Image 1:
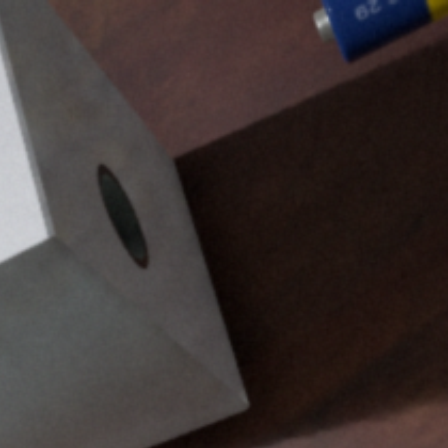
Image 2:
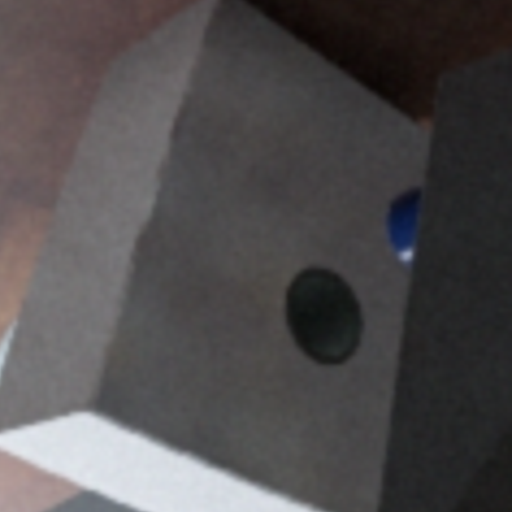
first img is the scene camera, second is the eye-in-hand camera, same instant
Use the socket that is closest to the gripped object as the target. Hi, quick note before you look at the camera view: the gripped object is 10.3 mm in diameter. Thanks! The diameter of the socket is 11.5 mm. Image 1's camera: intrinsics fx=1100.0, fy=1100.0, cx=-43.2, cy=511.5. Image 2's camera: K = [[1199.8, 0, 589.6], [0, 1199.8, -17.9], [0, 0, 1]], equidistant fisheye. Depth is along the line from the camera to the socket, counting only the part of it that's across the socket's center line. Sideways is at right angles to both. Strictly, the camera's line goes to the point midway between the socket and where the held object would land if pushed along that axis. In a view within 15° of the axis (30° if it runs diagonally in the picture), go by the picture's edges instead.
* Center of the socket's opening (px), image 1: (123, 216)
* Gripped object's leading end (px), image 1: (318, 29)
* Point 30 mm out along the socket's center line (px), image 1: (360, 98)
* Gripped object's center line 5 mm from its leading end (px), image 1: (361, 7)
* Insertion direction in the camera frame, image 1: [-0.83, 0.33, 0.45]
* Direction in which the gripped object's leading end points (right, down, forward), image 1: [-0.84, 0.32, 0.43]
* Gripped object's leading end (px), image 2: (408, 236)
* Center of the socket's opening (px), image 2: (324, 315)
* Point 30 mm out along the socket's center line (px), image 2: (479, 264)
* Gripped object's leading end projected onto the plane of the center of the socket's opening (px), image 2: (265, 289)
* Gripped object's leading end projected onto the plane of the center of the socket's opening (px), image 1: (101, 145)

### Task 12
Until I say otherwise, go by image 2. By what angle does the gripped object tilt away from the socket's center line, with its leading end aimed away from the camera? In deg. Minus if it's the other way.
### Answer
-1

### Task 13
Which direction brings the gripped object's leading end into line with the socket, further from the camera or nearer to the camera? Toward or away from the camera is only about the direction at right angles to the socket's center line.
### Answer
Further

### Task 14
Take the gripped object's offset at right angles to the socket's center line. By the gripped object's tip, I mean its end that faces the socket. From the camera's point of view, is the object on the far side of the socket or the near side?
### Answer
The near side

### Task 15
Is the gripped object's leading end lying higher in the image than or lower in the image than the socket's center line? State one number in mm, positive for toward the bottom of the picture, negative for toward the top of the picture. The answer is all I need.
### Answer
-6.1

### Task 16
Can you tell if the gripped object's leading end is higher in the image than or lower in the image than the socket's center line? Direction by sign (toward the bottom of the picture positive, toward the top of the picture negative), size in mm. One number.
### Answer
-6.1
